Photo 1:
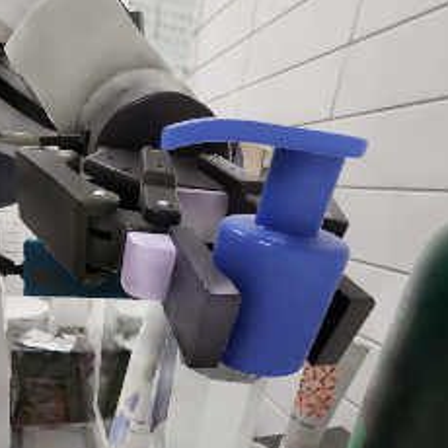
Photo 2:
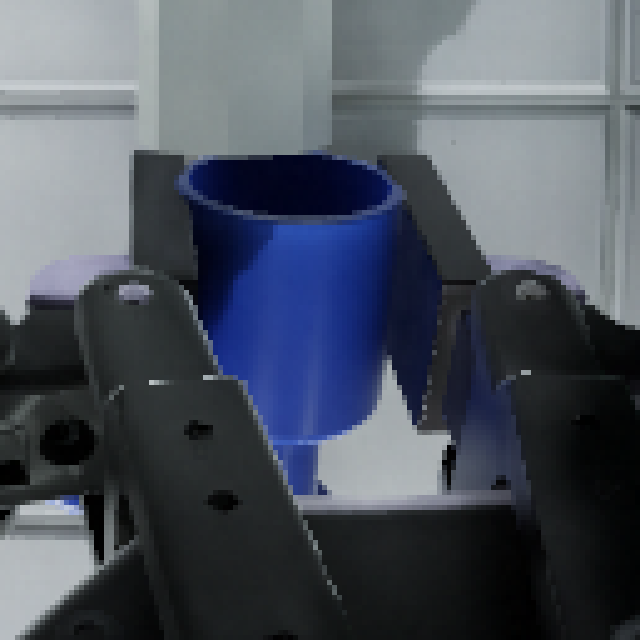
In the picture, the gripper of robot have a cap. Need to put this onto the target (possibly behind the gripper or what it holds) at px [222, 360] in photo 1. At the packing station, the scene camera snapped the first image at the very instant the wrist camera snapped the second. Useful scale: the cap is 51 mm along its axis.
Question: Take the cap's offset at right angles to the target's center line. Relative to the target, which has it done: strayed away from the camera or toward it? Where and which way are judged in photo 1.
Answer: away
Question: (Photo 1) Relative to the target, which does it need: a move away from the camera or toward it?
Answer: toward
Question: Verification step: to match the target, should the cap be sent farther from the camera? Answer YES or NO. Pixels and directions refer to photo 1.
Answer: NO
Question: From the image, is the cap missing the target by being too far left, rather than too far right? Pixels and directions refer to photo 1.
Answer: No
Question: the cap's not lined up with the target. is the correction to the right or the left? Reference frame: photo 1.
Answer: to the left
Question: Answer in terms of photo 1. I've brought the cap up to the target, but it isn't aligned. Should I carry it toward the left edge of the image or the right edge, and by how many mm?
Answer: The left edge, 5.6 mm
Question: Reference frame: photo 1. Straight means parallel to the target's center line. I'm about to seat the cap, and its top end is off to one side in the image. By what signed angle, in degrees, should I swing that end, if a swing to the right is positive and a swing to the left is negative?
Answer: -4°
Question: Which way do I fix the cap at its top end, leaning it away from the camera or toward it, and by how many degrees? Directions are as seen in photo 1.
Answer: Away from the camera, 9°
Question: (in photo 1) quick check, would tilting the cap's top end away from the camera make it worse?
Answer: no
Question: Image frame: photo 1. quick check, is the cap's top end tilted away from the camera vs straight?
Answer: no
